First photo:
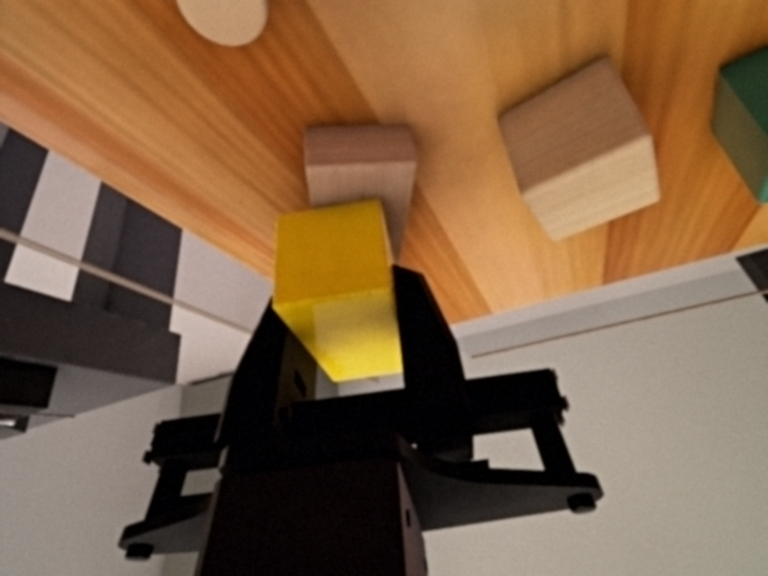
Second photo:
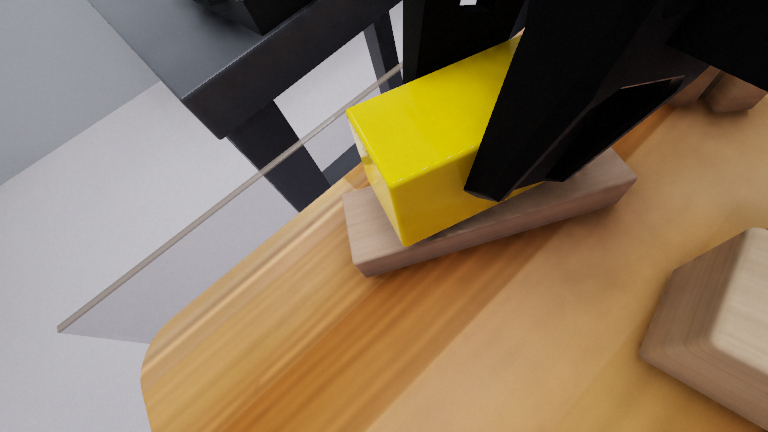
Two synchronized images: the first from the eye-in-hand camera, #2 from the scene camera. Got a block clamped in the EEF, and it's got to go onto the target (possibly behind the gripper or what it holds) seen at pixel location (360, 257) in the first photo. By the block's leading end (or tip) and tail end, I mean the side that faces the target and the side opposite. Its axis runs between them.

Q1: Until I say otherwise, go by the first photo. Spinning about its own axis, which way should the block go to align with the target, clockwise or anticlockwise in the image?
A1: It should go clockwise.
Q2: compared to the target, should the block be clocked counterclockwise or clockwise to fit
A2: clockwise
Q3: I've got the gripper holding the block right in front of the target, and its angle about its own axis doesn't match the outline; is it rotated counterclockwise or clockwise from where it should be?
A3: It's rotated 11° counterclockwise from where it should be.
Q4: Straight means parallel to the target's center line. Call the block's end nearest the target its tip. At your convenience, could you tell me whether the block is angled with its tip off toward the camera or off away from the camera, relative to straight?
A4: Away
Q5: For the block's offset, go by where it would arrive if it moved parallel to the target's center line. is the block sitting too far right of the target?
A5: no
